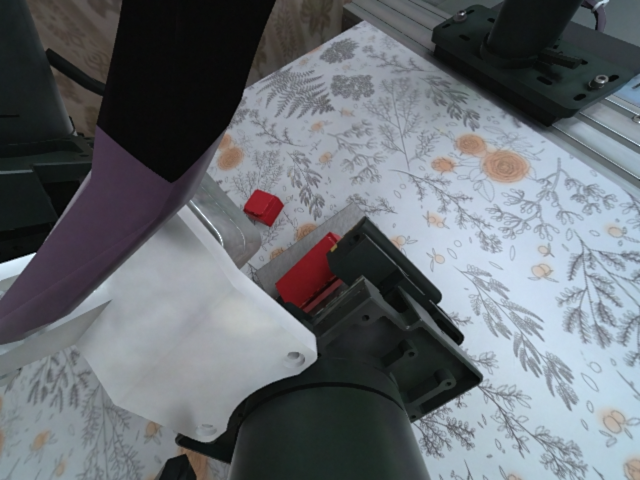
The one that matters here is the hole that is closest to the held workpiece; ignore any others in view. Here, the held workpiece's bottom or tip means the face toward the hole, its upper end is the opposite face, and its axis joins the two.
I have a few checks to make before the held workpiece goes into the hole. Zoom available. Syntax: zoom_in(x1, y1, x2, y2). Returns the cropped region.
zoom_in(240, 190, 400, 350)
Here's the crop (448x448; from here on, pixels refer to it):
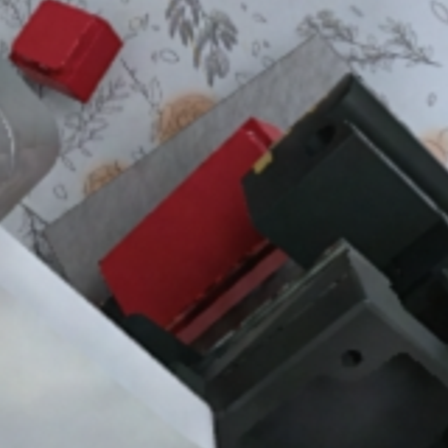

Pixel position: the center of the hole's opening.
(240, 239)

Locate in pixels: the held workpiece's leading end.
(231, 236)

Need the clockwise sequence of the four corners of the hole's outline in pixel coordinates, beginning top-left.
(132, 257), (292, 142), (355, 219), (184, 345)

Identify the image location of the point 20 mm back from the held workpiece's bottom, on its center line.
(199, 236)

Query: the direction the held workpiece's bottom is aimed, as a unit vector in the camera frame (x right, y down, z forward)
[0.44, 0.14, 0.89]

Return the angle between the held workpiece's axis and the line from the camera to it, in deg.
25°

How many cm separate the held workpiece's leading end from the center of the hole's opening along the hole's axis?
Unclear at this size: roughly 0.90 to 3.00 cm. A closer look would help.

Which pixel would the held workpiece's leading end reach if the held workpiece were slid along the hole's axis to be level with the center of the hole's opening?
(239, 245)

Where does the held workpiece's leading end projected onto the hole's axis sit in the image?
(232, 230)

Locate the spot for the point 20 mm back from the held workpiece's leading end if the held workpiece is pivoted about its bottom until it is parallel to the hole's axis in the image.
(217, 220)

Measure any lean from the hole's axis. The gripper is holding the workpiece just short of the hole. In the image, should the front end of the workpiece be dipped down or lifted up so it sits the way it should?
down

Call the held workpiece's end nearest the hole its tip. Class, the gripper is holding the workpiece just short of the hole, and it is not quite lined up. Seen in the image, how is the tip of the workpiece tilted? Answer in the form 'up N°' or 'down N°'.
up 11°

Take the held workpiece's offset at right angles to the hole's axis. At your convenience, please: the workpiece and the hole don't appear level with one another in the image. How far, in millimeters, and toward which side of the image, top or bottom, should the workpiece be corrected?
Toward the top, 1.9 mm

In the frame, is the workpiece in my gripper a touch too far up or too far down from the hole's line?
down

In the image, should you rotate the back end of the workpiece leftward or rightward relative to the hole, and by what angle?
Rightward, 14°
